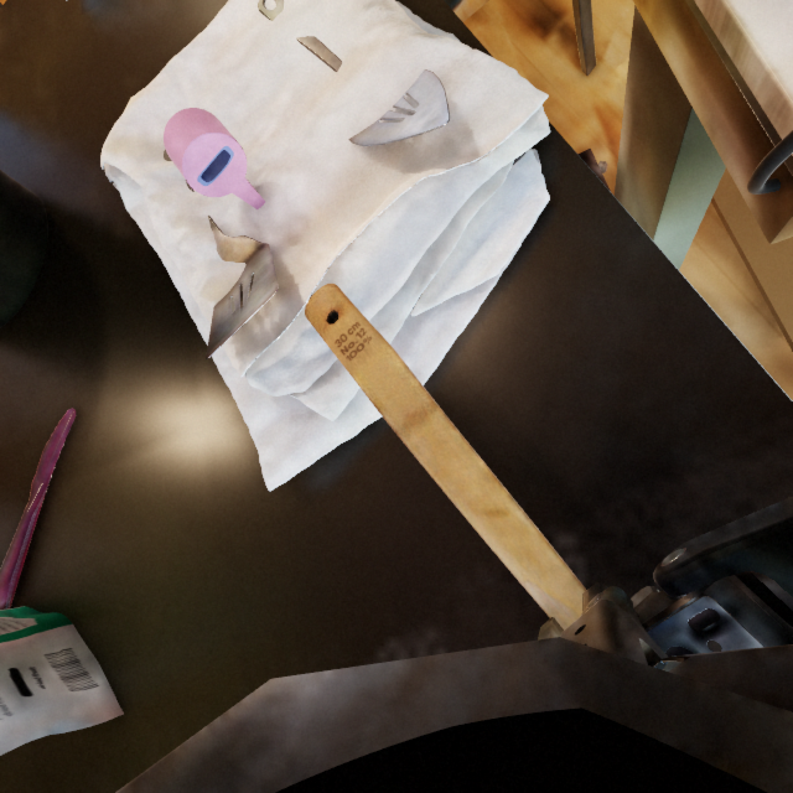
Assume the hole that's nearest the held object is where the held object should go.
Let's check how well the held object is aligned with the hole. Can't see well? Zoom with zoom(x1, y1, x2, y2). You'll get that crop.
zoom(100, 70, 430, 400)
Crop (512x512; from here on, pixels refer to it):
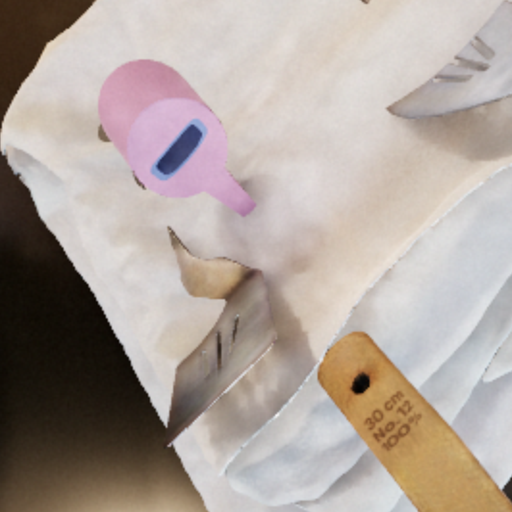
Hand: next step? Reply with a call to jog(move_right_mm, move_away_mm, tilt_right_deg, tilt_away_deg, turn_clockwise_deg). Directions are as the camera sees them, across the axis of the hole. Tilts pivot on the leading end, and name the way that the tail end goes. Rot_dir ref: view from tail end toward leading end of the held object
jog(0.0, -0.4, -1, 8, 0)
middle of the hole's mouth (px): x=180, y=151
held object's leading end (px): x=337, y=351
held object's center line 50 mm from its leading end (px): x=416, y=446
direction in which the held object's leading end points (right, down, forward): [-0.55, -0.67, 0.51]
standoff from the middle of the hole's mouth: 124.6 mm
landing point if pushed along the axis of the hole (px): x=180, y=152
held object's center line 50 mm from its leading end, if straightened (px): x=422, y=458
